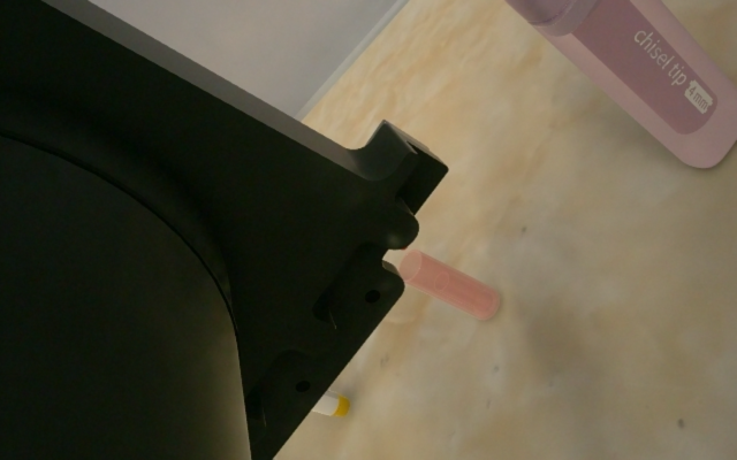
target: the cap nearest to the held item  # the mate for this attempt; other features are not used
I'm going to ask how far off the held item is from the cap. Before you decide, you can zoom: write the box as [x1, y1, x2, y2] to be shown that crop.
[380, 200, 500, 320]
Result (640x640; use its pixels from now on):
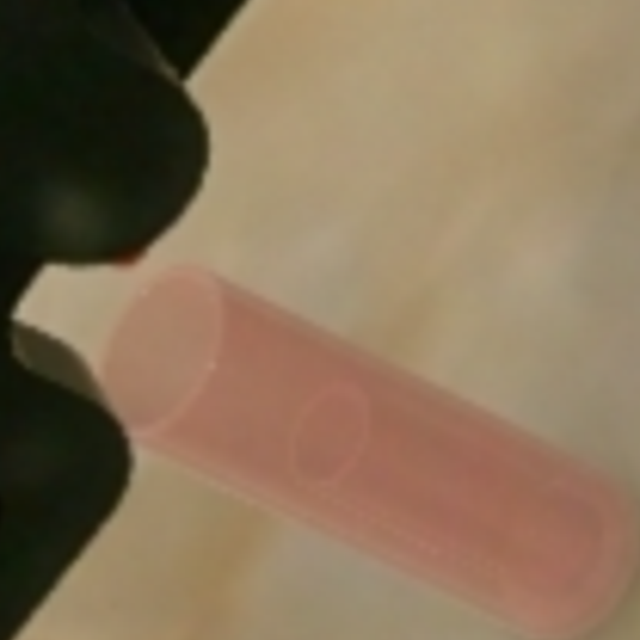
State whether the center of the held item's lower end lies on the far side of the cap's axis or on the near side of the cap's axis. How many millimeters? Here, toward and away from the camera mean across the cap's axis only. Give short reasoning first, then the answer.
Leading end at x=143, y=256, cap at x=158, y=350
Gap along the axis ≈ 3.4 mm
Pushed straight in, it lands at x=181, y=275
Its miss has a component of 12.4 px to the far side
Scale that way ≈ 8.64 px/mm
Offset = 12.4 / 8.64 = 1.4 mm
Answer: 1.4 mm to the far side
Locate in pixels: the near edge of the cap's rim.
x=200, y=373
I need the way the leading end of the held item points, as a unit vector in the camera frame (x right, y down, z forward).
[0.78, 0.39, 0.49]
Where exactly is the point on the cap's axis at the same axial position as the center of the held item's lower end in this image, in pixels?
x=119, y=331
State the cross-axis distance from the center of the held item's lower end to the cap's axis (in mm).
5.3
